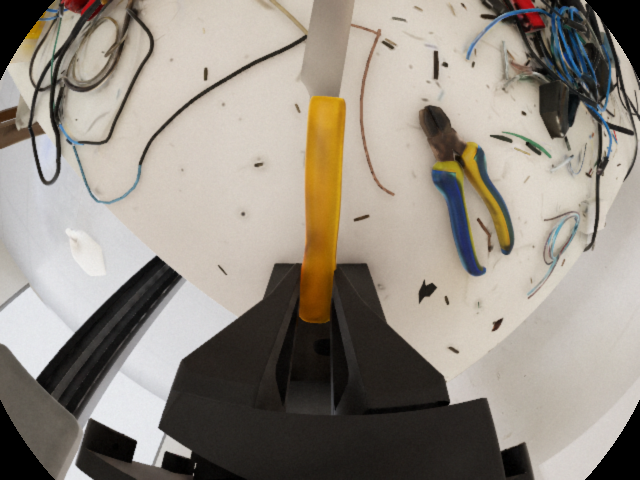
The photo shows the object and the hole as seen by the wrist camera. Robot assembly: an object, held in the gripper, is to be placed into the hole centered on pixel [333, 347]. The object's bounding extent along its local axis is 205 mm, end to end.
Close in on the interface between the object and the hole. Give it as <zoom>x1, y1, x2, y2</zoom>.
<zoom>220, 180, 420, 380</zoom>
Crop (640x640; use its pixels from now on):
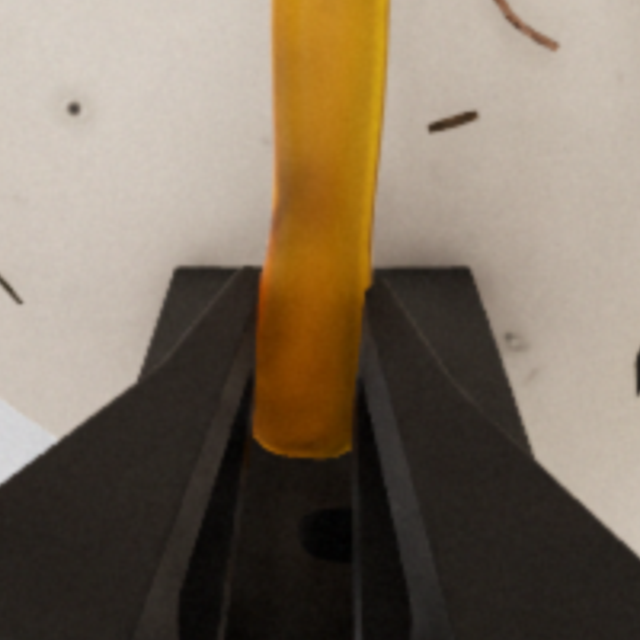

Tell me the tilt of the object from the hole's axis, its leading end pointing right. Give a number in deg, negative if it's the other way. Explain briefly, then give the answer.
Leading end at (304, 446)
50 mm back along its center line: (323, 153)
If it were straight, that would be at (301, 152)
The difference has a component of 21.7 px right
At about 7.68 px/mm, that's 21.7 / 7.68 = 2.8 mm
Its tail end leans asin(2.8 / 50) = 3° that way, so its leading end points left
=> -3

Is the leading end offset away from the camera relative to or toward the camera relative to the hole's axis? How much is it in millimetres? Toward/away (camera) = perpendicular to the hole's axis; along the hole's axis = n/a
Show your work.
Leading end at (304, 446), hole at (361, 534)
Gap along the axis ≈ 8.2 mm
Pushed straight in, it lands at (305, 482)
Its miss has a component of 51.2 px away from the camera
Scale that way ≈ 4.36 px/mm
Offset = 51.2 / 4.36 = 11.7 mm
=> away, 11.7 mm

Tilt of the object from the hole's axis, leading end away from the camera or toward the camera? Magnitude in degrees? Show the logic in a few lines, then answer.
If it were straight, the object would be seen about 48° from end-on
It's seen about 48° from end-on
Its tail end leans 48 - 48 = 0°
=> 0°
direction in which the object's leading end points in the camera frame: [-0.06, 0.92, 0.40]
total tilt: 3°
